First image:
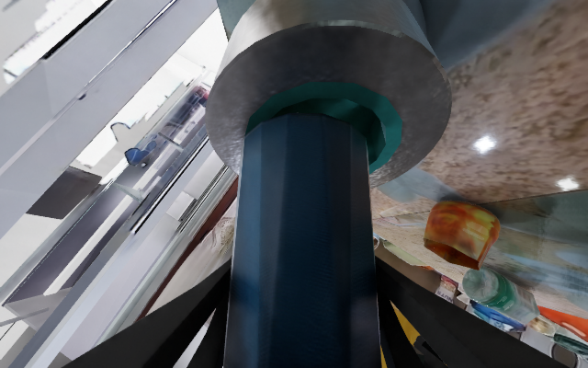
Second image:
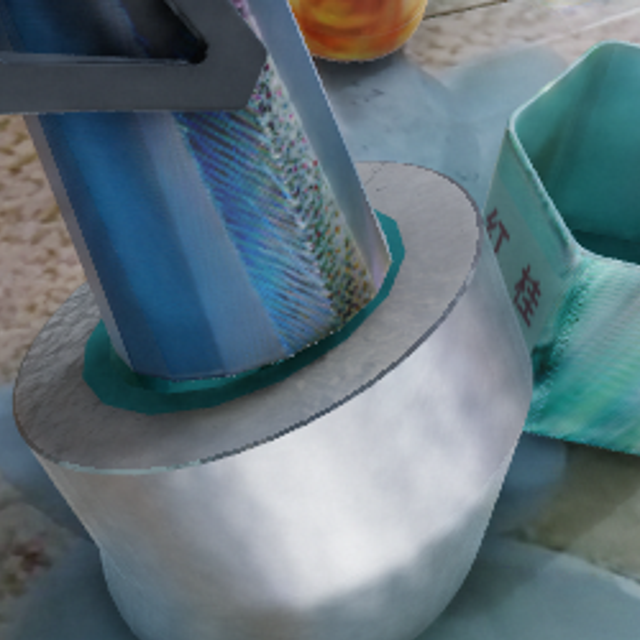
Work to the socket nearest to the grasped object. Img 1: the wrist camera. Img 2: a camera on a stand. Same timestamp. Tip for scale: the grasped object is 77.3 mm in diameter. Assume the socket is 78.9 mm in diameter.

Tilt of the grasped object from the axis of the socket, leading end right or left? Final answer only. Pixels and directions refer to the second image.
left
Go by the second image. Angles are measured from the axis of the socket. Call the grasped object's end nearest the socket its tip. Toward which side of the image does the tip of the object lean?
Left
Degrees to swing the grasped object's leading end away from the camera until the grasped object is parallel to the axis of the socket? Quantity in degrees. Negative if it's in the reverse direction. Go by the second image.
1
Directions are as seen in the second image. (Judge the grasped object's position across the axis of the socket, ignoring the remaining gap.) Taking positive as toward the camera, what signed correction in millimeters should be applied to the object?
-10 mm
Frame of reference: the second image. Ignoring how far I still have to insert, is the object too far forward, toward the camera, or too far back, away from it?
It's too far forward.
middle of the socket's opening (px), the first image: (319, 151)
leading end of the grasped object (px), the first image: (303, 157)
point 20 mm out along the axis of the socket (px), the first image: (320, 177)
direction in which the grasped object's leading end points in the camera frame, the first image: [0.03, -0.90, 0.43]
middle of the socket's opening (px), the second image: (240, 299)
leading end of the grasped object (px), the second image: (252, 296)
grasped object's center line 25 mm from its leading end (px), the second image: (219, 215)
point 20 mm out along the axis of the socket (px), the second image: (209, 239)
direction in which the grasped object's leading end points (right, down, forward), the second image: [0.27, 0.74, 0.61]
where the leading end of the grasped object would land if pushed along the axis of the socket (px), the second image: (259, 309)
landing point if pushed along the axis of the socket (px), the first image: (303, 151)
